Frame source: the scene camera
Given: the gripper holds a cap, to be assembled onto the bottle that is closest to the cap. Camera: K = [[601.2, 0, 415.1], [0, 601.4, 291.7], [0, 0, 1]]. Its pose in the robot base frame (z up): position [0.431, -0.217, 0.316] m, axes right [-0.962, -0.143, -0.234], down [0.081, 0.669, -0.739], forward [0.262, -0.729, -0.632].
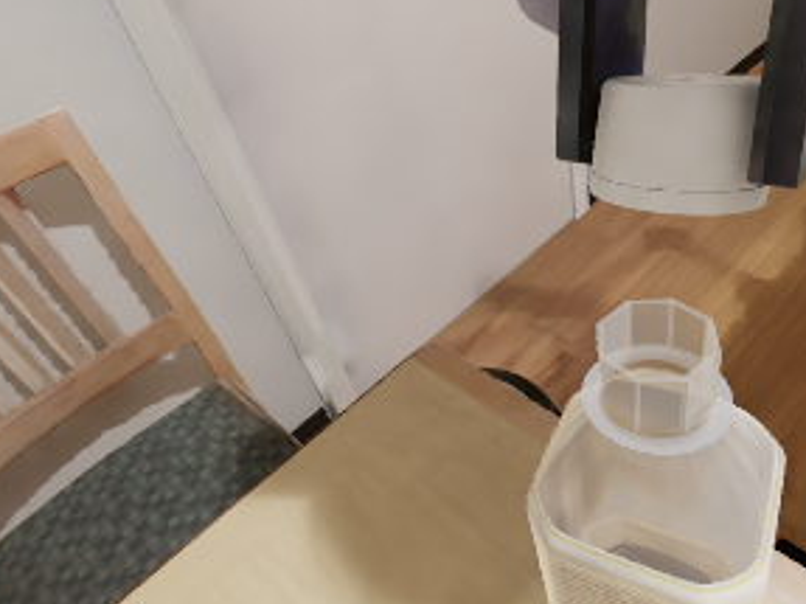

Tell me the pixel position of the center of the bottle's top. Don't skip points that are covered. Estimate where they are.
[656, 337]
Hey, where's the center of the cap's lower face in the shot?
[674, 194]
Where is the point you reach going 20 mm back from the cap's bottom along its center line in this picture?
[689, 85]
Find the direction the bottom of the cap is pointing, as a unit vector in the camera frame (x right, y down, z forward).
[0.03, 0.92, 0.40]
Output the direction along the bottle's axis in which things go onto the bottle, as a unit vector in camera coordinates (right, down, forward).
[0.23, 0.74, 0.63]
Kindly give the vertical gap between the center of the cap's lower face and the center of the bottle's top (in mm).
29.6 mm
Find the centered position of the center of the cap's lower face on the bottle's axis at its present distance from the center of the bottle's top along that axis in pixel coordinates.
[659, 226]
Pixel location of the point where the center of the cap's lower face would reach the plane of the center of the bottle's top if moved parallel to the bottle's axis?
[669, 305]
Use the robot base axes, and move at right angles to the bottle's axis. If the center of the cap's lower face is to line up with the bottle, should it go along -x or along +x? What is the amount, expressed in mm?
+x, 4.1 mm
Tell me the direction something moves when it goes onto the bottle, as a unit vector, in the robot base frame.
[0.00, 0.00, -1.00]
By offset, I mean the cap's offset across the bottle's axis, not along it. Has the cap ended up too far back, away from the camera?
Yes
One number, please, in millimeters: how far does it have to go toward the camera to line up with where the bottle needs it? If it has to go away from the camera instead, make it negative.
+10.3 mm
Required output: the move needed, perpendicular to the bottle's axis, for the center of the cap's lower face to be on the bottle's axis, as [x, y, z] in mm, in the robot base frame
[4.1, 9.7, 0.0]
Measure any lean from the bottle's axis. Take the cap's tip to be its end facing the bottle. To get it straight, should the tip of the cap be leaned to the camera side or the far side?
Lean it 20° to the far side.
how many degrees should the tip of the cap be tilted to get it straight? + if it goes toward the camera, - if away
-20°
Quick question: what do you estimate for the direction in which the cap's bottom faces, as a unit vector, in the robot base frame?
[0.15, 0.32, -0.94]
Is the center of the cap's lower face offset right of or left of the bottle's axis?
right
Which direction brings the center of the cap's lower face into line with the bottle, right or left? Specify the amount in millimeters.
left, 2.4 mm
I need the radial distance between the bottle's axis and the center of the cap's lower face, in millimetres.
10.6 mm
